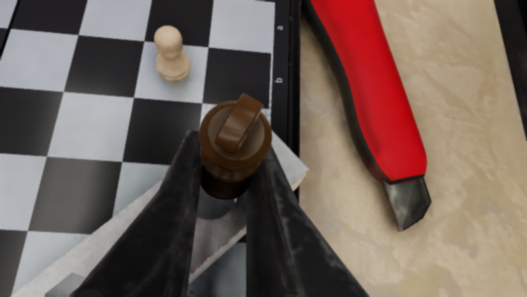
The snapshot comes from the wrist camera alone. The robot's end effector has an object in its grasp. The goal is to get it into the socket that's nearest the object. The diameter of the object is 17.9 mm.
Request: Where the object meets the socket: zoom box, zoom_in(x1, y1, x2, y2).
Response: zoom_in(90, 0, 330, 240)
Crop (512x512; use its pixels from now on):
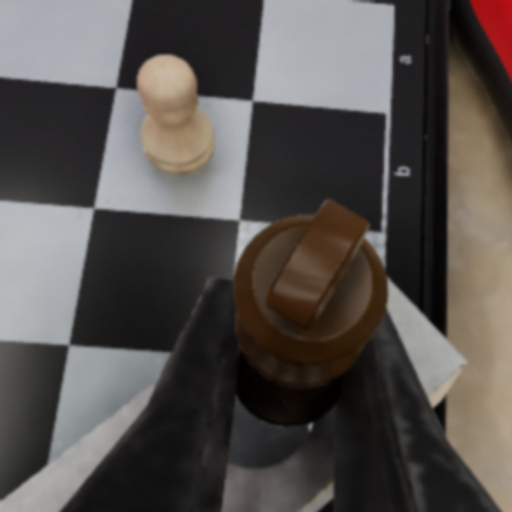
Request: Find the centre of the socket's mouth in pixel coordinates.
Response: (255, 410)
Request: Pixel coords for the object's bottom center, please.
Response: (287, 374)
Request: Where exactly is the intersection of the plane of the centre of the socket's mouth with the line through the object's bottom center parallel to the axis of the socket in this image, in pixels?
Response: (287, 392)
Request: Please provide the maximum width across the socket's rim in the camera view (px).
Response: 118 px
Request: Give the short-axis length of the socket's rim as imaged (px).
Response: 113 px
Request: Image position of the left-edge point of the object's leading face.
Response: (231, 376)
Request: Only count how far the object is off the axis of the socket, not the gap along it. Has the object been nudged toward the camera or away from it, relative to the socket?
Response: Away from it
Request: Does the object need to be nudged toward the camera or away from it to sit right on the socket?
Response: Toward it
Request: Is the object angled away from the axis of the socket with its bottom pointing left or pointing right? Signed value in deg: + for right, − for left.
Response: -3
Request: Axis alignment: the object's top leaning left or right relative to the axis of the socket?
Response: right
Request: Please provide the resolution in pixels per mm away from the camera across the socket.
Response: 5.8
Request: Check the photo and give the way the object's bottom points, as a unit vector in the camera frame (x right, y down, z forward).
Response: [-0.15, 0.28, 0.95]
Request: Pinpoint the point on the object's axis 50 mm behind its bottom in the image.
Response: (317, 268)
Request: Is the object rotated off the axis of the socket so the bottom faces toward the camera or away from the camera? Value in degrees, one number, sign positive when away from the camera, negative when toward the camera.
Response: 5
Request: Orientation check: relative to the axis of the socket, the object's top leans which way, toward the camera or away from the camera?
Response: toward
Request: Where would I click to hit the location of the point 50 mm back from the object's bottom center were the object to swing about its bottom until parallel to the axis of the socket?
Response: (292, 232)
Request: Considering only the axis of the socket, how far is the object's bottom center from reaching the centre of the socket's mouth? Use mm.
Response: Hard to tell when looking along the axis: roughly 7 to 22 mm. A side view would help.
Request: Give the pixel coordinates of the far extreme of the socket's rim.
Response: (254, 354)
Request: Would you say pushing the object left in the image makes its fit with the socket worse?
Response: No
